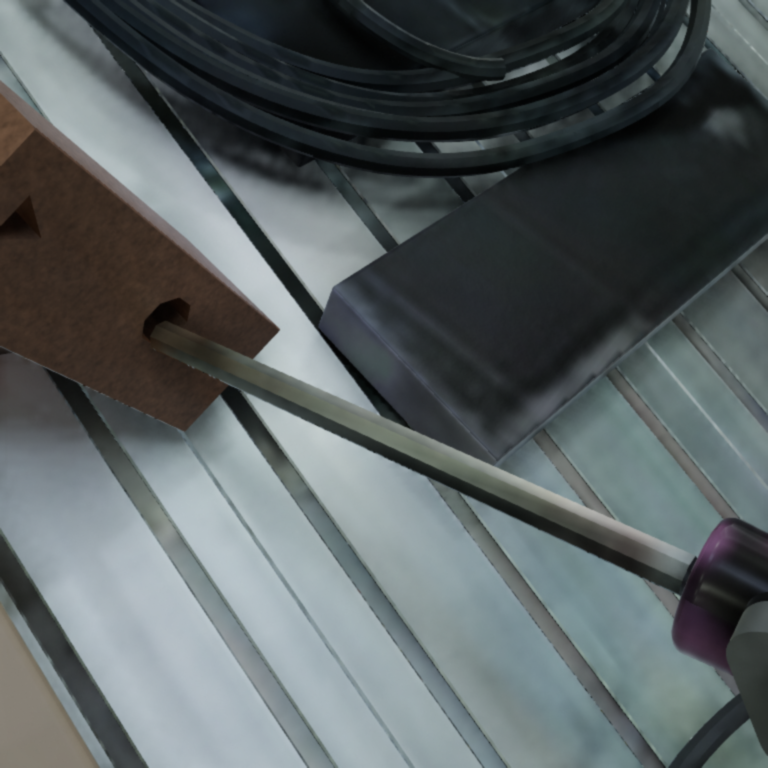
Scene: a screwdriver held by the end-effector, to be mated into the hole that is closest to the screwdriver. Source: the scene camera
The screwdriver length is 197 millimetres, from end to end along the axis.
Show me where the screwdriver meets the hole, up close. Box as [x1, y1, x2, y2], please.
[40, 210, 320, 490]
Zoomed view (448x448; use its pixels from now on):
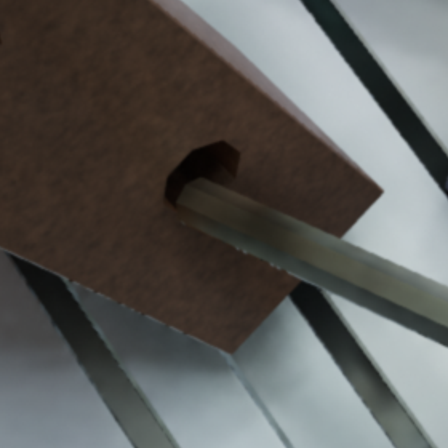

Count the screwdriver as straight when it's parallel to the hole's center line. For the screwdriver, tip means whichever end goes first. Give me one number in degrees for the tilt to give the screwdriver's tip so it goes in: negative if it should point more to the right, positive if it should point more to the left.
-17°

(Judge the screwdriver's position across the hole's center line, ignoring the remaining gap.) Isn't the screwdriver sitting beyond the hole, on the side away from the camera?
Yes

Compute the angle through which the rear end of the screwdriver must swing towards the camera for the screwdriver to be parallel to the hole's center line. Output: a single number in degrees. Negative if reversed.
-9

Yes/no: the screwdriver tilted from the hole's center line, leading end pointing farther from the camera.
yes
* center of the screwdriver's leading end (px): [195, 202]
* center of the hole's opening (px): [202, 178]
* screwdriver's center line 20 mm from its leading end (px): [325, 261]
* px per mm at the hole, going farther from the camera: 5.1
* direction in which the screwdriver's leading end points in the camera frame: [-0.81, -0.34, 0.48]
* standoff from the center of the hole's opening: 1.3 mm
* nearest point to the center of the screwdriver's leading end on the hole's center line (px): [208, 185]
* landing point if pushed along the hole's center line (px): [188, 195]
